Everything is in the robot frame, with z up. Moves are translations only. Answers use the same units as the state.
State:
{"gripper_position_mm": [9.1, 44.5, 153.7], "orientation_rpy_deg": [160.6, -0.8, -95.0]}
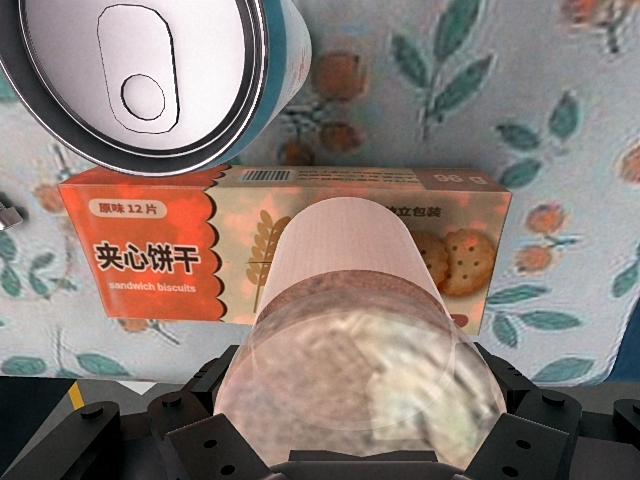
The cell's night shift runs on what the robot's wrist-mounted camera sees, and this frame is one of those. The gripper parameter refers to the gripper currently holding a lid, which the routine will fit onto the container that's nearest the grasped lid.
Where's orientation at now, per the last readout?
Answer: [160.6, -0.8, -95.0]

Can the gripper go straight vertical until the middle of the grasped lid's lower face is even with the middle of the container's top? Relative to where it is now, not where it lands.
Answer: [0.0, 0.0, -27.5]
